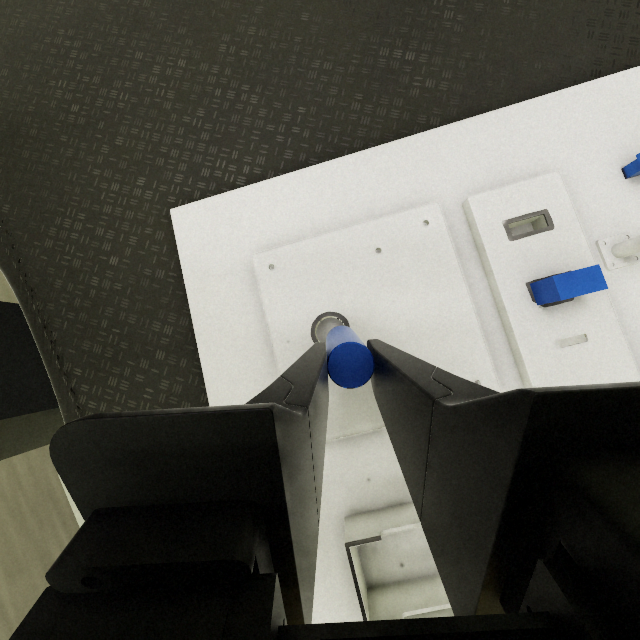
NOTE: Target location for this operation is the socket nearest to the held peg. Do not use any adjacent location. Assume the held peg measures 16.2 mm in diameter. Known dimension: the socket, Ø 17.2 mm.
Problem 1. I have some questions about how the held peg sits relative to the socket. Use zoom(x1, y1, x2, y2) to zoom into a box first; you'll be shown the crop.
zoom(300, 280, 400, 380)
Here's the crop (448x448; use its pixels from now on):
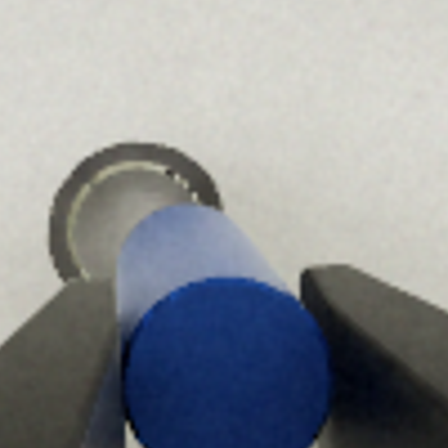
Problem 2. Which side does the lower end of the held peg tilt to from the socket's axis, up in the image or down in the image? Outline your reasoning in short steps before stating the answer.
Lower end at (186, 272)
30 mm back along its center line: (207, 329)
If it were straight, that would be at (182, 265)
The difference has a component of 63.3 px down in the image
At about 11.09 px/mm, that's 63.3 / 11.09 = 5.7 mm
Its back end leans asin(5.7 / 30) = 11° that way, so its lower end points up in the image
=> Up
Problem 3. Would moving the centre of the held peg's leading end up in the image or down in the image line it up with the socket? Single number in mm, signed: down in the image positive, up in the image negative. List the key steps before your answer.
Lower end at (186, 272), socket at (135, 230)
Gap along the axis ≈ 9.1 mm
Pushed straight in, it lands at (187, 274)
Its miss has a component of 44.3 px down in the image
Scale that way ≈ 8.16 px/mm
Offset = 44.3 / 8.16 = 5.4 mm
=> -5.4
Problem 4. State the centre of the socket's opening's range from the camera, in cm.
15.1 cm
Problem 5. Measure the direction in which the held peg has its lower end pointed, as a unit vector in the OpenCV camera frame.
[0.02, -0.09, 1.00]
